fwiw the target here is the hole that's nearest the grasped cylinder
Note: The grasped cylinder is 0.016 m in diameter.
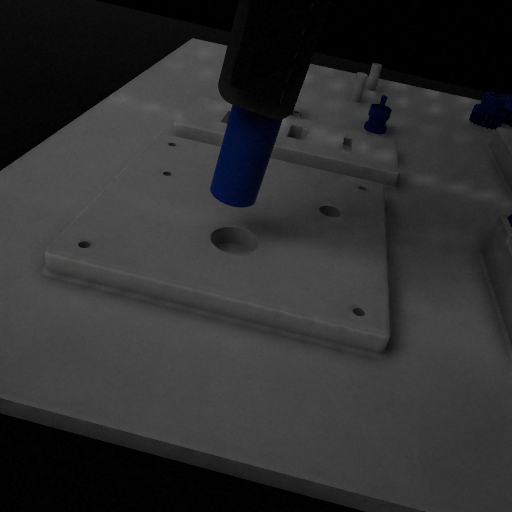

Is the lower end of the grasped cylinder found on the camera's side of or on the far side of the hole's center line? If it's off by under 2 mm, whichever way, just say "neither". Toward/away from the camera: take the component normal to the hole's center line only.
neither

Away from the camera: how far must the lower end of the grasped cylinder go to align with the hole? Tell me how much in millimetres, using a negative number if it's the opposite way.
-1

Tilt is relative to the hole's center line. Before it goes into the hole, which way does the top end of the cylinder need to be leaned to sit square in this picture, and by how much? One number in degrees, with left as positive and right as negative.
7°

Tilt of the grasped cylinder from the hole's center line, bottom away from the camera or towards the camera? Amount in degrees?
away, 1°

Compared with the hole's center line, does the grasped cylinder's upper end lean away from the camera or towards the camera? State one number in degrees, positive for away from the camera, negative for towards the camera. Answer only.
-1

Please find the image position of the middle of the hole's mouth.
(234, 239)

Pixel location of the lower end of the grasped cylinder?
(232, 195)

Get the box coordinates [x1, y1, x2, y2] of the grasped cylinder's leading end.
[209, 182, 255, 208]

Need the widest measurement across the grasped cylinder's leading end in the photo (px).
47 px

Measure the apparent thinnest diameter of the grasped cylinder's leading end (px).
23 px

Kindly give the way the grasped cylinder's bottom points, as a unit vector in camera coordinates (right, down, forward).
[-0.28, 0.78, 0.56]

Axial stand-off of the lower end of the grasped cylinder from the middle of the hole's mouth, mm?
17 mm

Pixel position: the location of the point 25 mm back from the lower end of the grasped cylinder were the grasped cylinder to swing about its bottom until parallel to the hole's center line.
(243, 124)

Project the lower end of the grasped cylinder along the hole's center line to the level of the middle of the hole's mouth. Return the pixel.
(226, 237)
